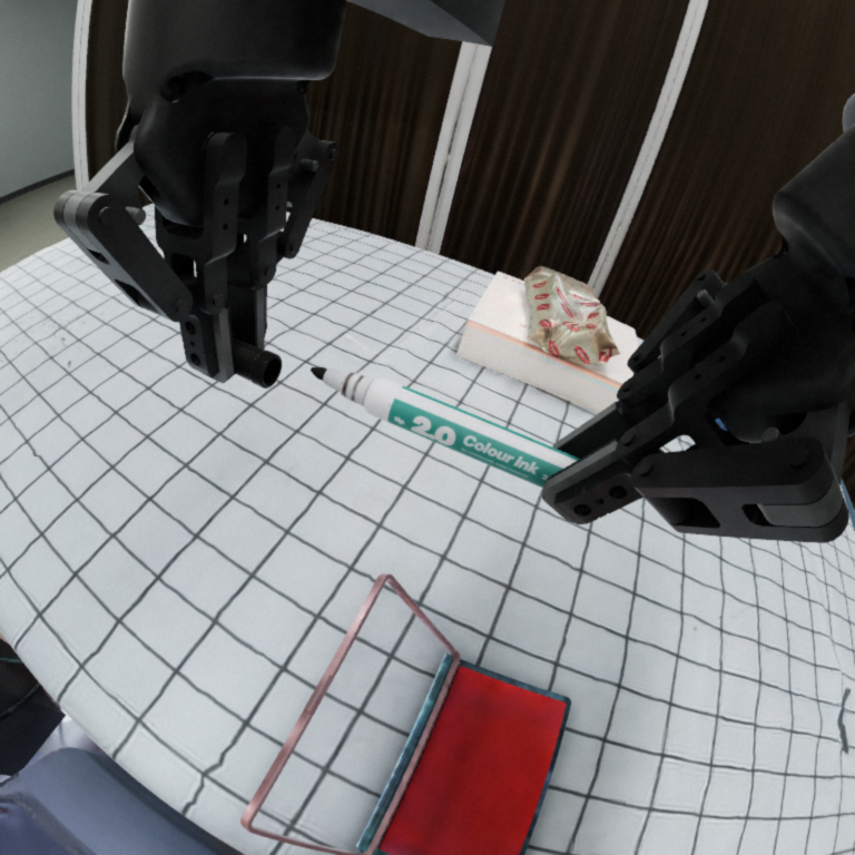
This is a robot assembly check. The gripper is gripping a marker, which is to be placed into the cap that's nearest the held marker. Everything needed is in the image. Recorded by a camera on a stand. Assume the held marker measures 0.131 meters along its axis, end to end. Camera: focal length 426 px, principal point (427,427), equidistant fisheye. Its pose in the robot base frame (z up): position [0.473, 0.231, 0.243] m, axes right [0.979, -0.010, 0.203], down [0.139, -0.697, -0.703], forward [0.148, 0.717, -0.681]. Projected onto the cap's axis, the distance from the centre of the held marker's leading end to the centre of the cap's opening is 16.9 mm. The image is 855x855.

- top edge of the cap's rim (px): (277,358)
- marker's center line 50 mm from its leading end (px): (417,412)
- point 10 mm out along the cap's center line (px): (289,379)
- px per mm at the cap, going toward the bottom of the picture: 2.3
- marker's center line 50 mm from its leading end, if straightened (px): (416,412)
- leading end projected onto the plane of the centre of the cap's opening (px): (280,356)
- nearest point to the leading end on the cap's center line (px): (302,385)
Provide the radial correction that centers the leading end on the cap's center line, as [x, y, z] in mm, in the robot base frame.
[-2.4, -5.9, -4.7]
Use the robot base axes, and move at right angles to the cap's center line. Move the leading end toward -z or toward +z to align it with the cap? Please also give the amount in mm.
-z, 4.7 mm
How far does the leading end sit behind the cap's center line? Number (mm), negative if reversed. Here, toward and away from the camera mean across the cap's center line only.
1.4
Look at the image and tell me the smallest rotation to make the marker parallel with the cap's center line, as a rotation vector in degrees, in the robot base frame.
[0, -1, -1]
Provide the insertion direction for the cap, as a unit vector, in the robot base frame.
[-0.92, 0.38, -0.01]
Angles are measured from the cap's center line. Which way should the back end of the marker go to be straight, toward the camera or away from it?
Toward the camera, by 2°.
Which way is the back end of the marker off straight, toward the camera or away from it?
Away from the camera, by 2°.
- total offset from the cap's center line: 7.9 mm
